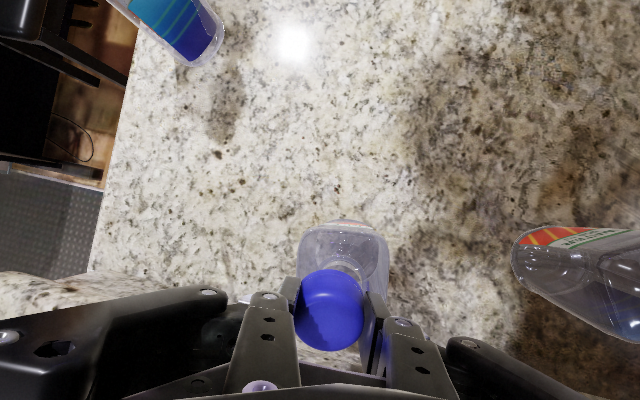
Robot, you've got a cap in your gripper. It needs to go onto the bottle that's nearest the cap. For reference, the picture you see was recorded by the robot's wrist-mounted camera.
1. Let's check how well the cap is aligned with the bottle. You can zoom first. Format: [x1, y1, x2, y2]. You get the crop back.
[260, 250, 380, 370]
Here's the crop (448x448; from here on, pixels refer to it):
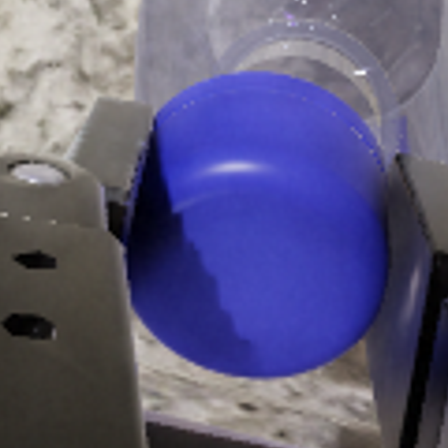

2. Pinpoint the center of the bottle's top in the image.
(293, 145)

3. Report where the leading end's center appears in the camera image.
(260, 179)

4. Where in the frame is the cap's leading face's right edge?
(388, 182)

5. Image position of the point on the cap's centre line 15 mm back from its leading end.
(251, 262)

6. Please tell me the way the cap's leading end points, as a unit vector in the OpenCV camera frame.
[0.09, -0.33, 0.94]

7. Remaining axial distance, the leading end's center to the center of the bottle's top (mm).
Hard to tell from nearly end-on: about 25 to 45 mm. A side view would help.

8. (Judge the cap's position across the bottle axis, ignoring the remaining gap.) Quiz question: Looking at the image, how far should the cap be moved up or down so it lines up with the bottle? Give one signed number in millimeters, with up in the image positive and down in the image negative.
-2.6 mm

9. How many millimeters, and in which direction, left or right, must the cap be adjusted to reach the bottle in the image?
2.3 mm, right

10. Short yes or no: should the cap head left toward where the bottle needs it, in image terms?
No

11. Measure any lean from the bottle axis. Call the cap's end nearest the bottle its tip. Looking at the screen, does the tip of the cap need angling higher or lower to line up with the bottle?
Lower

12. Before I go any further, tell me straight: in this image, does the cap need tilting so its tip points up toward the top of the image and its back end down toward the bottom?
No

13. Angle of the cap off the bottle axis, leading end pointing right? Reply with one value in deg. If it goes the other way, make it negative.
-1
